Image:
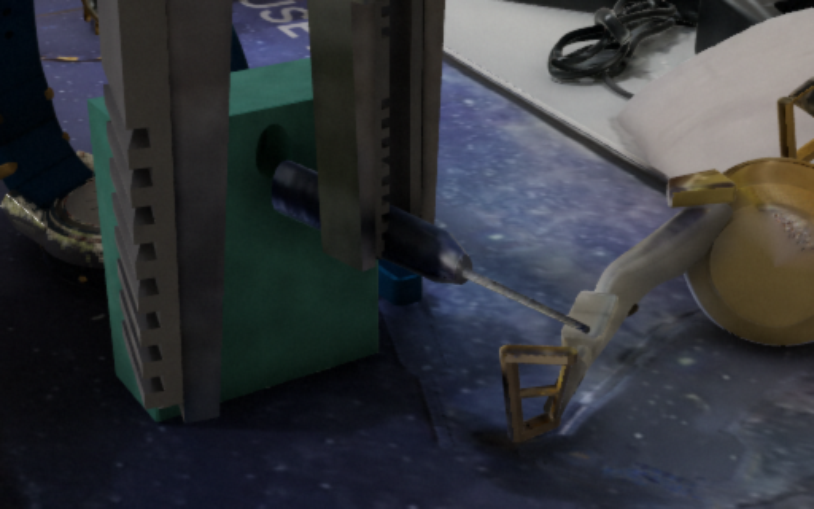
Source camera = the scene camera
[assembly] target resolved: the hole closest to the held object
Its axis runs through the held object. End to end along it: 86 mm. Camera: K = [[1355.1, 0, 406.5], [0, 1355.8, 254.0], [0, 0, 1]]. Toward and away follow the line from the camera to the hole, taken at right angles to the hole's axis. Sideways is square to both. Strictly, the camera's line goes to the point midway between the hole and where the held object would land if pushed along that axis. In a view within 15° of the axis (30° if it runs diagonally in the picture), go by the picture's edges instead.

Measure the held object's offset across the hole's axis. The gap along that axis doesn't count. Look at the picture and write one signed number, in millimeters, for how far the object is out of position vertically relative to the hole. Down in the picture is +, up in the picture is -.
+4.9 mm
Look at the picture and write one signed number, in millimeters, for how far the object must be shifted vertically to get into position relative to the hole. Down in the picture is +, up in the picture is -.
-4.9 mm
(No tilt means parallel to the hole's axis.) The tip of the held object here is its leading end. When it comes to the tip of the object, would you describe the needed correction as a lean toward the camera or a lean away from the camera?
Away
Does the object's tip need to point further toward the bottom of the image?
No
